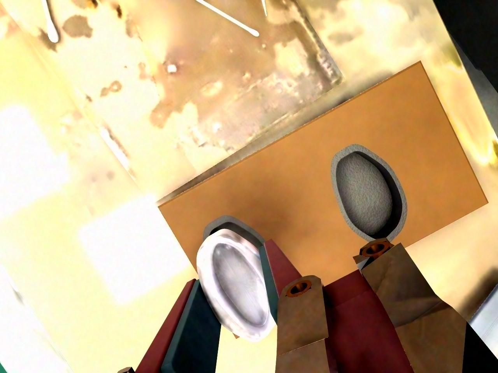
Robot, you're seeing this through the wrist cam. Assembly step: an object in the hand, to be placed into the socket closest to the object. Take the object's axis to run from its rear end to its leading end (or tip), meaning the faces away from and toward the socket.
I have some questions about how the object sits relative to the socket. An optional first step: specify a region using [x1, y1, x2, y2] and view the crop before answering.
[130, 173, 330, 373]
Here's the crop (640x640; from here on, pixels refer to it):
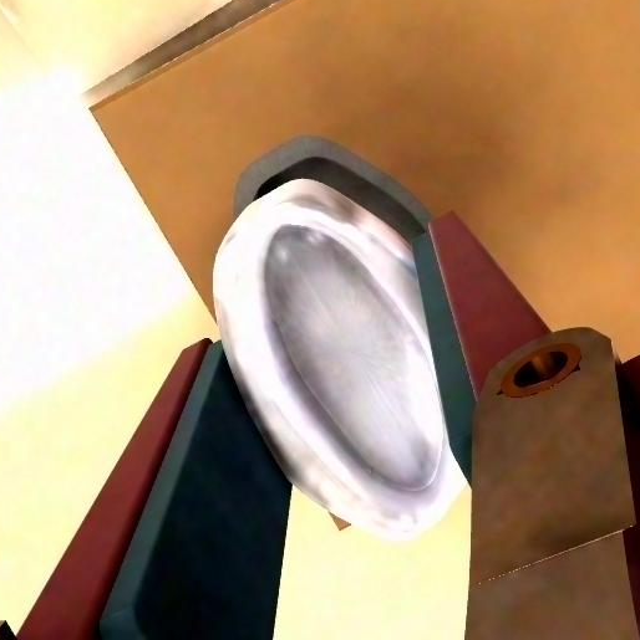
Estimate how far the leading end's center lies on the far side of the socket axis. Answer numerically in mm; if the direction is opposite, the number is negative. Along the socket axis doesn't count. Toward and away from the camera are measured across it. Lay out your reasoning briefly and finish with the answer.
Leading end at [353, 332], socket at [359, 294]
Gap along the axis ≈ 22.7 mm
Pushed straight in, it lands at [354, 279]
Its miss has a component of 14.8 px closer to the camera
Scale that way ≈ 5.88 px/mm
Offset = 14.8 / 5.88 = 2.5 mm
Final answer: -2.5
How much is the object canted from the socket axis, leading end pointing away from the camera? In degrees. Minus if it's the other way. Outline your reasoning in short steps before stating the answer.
If it were straight, the object would be seen about 22° from end-on
It's seen about 20° from end-on
Its rear end leans 22 - 20 = 2° closer to the camera, so its leading end points farther from the camera
Final answer: 2
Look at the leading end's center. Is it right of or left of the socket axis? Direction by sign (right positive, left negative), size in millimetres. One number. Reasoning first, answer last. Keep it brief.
Leading end at [353, 332], socket at [359, 294]
Gap along the axis ≈ 22.7 mm
Pushed straight in, it lands at [354, 279]
Its miss has a component of 5.6 px left
Scale that way ≈ 6.06 px/mm
Offset = 5.6 / 6.06 = 0.9 mm
Final answer: -0.9
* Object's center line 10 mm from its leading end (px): [353, 358]
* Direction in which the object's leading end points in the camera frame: [-0.02, -0.06, 1.00]
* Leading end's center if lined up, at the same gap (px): [359, 349]
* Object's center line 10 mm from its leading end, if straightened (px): [353, 361]
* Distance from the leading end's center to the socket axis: 2.7 mm
